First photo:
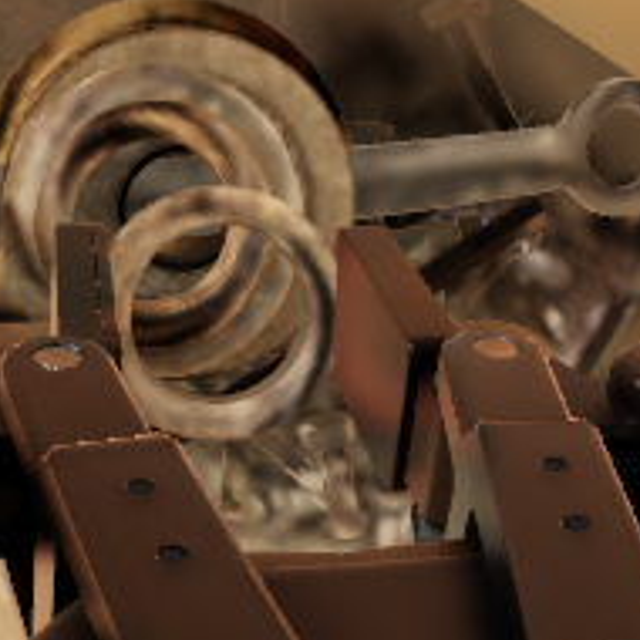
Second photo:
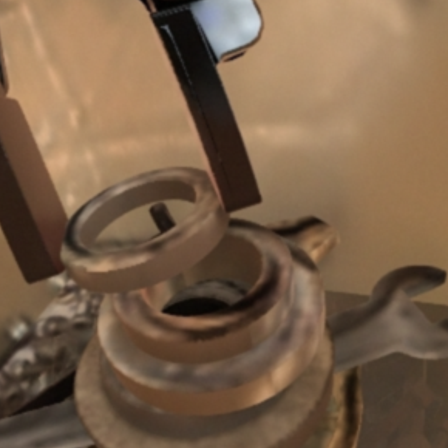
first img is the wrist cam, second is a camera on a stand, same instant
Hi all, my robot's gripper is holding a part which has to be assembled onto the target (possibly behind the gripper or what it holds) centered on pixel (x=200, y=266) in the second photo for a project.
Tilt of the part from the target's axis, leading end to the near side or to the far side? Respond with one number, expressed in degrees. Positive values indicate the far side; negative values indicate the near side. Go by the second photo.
0.4
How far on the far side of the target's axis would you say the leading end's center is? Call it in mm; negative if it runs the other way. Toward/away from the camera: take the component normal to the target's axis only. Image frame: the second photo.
12.6
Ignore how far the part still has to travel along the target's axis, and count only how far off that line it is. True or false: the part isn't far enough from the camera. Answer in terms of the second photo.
False
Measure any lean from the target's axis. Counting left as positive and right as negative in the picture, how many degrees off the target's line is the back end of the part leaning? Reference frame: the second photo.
4.0°
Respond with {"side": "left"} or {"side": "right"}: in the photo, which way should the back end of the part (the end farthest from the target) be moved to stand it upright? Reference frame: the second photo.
{"side": "right"}
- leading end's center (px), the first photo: [215, 310]
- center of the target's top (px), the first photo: [151, 225]
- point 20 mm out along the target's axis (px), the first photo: [157, 235]
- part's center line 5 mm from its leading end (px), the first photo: [220, 315]
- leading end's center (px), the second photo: [145, 233]
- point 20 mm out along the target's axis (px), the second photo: [173, 170]
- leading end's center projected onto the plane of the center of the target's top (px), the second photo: [150, 245]
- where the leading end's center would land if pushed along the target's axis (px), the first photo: [213, 308]
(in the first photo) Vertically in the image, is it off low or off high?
Low
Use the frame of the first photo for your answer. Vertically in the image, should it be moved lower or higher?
Higher
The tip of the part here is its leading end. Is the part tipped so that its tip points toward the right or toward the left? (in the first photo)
Its tip points toward the left.
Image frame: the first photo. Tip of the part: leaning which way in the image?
Left
